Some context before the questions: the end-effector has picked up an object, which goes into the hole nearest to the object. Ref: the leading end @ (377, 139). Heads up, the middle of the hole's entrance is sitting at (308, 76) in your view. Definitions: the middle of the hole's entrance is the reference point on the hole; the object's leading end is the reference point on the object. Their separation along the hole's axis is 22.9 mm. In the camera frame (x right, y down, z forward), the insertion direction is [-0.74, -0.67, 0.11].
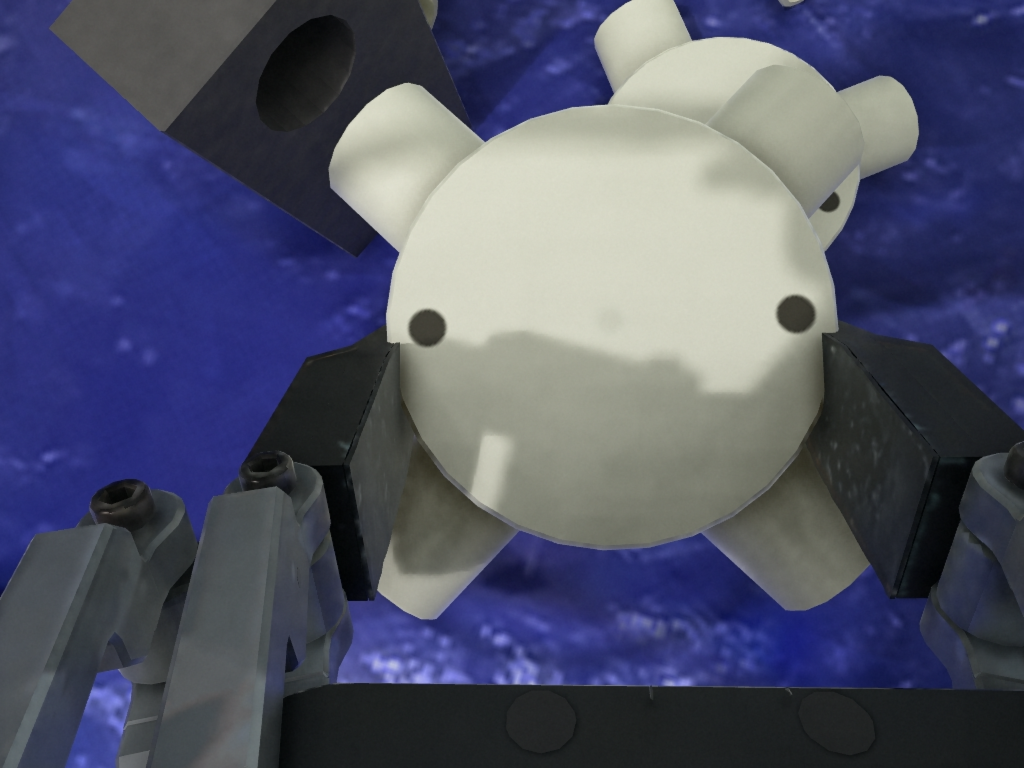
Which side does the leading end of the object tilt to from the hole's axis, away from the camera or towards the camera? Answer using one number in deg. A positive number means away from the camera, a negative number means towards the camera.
-1.8

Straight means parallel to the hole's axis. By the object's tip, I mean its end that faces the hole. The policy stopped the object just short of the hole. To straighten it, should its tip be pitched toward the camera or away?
Its tip should be pitched away from the camera.

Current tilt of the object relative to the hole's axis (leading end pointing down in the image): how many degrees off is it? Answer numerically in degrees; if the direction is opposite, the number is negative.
-0.9

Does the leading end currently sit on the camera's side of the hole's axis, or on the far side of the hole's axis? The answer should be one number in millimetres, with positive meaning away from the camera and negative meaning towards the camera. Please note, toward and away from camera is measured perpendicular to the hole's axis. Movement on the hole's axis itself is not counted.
-7.4

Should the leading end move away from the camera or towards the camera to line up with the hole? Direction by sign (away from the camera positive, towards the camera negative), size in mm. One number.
7.4
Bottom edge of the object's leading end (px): (333, 191)
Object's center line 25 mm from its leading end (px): (476, 230)
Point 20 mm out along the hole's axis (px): (381, 140)
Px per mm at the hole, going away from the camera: 3.1
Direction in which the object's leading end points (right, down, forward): [-0.73, -0.68, 0.08]
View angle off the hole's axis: 57.4°
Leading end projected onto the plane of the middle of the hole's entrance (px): (289, 61)
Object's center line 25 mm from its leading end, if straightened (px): (476, 227)
